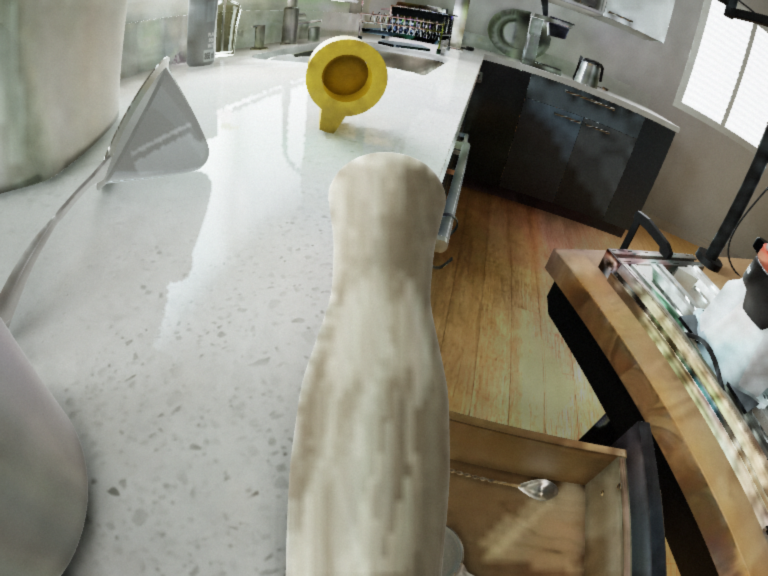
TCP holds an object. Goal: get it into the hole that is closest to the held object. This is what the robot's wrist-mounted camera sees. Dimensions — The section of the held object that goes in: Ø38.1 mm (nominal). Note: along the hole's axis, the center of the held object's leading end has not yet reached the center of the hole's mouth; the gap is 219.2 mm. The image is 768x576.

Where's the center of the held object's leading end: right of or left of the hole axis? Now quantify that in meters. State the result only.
left, 0.0029 m

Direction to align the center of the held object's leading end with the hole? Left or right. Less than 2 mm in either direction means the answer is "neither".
right

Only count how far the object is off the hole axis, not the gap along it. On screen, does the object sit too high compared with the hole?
Yes

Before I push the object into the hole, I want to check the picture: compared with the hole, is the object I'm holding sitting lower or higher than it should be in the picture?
higher

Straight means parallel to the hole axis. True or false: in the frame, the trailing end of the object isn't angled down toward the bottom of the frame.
False

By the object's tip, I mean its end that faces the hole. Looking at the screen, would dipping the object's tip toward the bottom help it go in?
Yes

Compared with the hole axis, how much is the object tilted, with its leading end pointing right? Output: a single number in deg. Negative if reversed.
12

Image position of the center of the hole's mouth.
(347, 78)

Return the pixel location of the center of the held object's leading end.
(387, 186)

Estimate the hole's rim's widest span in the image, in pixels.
51 px

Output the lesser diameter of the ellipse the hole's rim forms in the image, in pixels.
47 px

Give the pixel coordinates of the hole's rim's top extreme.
(346, 54)

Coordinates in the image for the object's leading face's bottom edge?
(388, 216)

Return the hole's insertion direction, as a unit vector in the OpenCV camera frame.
[-0.16, -0.66, 0.73]

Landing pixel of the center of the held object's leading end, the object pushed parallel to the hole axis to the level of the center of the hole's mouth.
(343, 74)

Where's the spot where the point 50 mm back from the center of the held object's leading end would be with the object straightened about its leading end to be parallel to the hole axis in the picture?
(424, 284)
